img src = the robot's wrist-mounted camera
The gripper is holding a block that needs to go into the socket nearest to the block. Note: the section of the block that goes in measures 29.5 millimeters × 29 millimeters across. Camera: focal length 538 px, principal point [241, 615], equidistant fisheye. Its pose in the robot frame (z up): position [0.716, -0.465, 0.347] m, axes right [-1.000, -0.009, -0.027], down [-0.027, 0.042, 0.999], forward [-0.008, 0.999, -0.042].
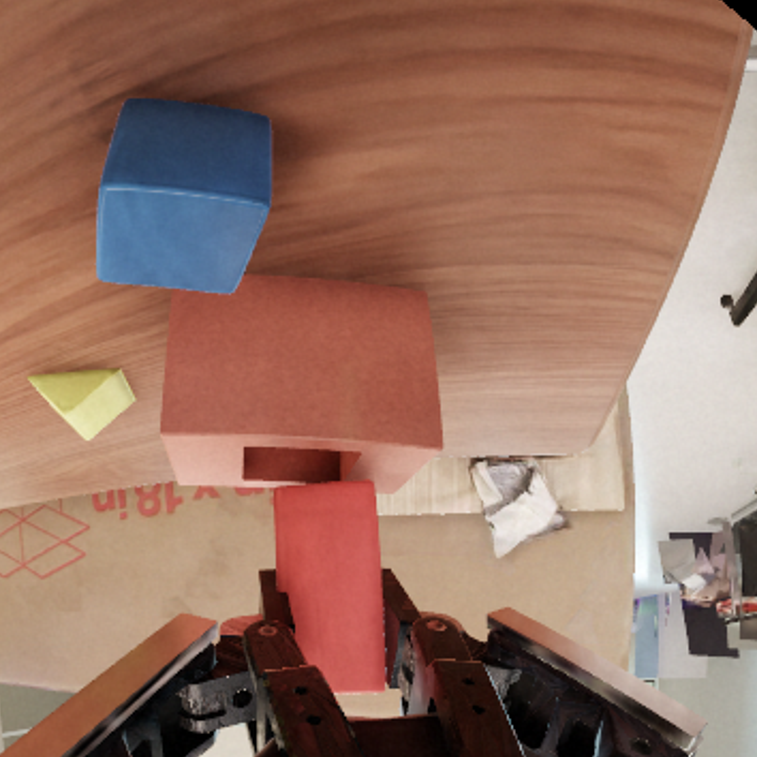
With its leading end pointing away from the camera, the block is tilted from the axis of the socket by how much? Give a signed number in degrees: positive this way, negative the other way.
0.0
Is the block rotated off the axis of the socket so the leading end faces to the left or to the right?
Left
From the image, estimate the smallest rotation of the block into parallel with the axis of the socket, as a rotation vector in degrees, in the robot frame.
[0, 3, 0]
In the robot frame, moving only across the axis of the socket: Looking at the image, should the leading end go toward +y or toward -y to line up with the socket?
-y
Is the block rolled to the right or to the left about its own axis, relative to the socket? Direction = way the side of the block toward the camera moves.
Left
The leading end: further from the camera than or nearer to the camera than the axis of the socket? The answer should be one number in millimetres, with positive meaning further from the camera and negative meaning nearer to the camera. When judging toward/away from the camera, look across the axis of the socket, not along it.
8.9
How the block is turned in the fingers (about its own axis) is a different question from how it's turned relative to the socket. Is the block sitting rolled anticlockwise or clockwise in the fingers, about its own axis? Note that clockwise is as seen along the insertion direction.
Anticlockwise
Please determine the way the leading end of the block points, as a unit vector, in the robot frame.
[0.06, 0.01, -1.00]
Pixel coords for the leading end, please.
[326, 494]
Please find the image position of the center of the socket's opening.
[297, 466]
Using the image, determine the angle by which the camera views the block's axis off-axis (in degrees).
74.6 degrees
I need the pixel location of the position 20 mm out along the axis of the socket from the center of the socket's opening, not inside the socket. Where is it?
[296, 532]
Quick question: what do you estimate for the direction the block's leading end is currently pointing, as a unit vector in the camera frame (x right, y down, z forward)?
[-0.03, -1.00, 0.05]
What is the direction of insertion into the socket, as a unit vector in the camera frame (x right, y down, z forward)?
[0.03, -1.00, 0.04]
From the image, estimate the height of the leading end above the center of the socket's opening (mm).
5.9 mm
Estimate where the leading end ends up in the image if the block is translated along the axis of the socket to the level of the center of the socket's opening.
[326, 476]
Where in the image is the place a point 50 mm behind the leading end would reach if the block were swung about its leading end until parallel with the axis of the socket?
[324, 657]
